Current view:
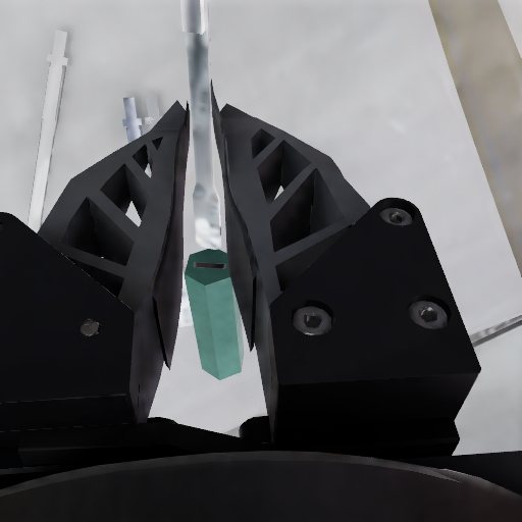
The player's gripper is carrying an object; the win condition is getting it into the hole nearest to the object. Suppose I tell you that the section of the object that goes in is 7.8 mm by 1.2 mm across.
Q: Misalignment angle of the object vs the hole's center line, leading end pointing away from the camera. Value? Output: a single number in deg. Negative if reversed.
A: -0.8
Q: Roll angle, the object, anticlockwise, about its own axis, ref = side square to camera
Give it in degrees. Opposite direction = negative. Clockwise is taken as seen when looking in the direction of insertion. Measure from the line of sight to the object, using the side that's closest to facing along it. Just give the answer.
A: -21.8
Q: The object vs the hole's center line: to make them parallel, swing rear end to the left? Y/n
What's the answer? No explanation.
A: Yes
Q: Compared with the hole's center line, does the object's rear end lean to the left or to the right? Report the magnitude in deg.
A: 3.4° right
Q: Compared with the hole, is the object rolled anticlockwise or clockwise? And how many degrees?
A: 9.6° clockwise
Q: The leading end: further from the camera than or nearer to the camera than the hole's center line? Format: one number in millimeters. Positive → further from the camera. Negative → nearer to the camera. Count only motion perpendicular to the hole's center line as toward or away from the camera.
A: 4
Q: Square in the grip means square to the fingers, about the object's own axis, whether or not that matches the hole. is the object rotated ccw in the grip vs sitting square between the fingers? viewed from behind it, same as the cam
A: no
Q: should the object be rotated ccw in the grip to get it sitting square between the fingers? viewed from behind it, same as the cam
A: yes
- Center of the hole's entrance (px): (209, 265)
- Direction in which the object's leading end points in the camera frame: [-0.02, 0.70, 0.71]
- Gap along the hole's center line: 3 mm
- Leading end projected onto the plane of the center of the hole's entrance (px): (209, 254)
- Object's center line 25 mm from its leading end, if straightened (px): (199, 181)
